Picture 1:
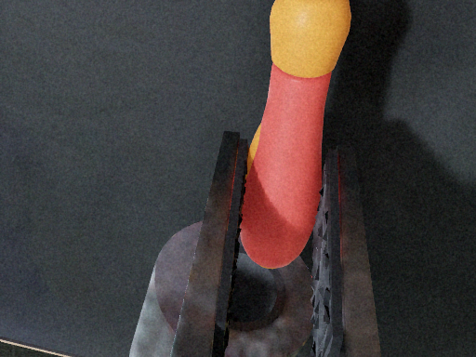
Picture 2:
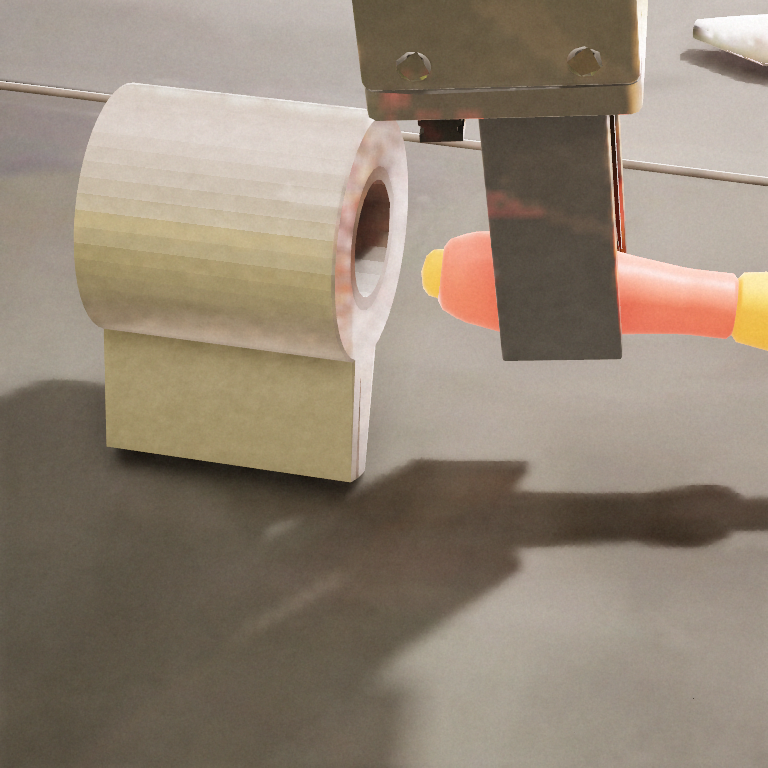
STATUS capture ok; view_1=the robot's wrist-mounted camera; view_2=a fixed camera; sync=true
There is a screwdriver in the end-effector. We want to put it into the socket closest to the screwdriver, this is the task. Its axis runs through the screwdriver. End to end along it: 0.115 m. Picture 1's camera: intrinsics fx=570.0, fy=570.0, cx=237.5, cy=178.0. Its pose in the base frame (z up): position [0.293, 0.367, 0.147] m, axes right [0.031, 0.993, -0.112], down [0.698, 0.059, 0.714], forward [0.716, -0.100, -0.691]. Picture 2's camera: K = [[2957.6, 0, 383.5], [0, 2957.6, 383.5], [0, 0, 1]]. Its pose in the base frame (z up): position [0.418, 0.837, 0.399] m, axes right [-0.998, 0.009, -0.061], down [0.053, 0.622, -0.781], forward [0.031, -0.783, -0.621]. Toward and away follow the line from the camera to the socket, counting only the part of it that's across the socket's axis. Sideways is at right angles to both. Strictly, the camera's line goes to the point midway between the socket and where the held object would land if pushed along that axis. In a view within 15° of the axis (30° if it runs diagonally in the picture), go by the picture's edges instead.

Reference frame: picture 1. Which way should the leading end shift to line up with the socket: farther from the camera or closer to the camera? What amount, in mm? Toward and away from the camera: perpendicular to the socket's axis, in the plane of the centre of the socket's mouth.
closer, 4.2 mm

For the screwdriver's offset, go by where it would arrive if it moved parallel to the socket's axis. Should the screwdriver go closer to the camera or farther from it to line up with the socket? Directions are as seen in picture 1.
Closer

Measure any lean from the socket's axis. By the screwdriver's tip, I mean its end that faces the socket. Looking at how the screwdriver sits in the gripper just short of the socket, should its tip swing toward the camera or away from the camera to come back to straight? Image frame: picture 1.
Its tip should swing 4° away from the camera.

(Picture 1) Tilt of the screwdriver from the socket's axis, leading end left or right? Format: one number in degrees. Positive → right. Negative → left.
13

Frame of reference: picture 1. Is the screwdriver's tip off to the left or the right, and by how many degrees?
The right, 13°

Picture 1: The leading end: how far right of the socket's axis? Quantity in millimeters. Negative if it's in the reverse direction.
4.6
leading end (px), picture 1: (268, 261)
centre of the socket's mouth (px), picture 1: (238, 285)
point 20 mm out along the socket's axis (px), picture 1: (257, 247)
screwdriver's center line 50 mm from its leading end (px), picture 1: (293, 114)
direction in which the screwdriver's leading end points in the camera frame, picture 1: [-0.08, 0.78, 0.62]
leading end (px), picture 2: (421, 271)
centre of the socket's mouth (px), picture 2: (372, 237)
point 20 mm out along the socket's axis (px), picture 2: (468, 249)
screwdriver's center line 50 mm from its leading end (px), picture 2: (670, 299)
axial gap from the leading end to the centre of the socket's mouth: 11.7 mm
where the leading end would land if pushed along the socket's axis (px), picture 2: (365, 264)
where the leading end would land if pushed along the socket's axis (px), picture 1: (257, 282)

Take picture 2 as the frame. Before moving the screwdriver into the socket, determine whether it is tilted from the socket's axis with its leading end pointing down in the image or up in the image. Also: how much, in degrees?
down, 1 degree
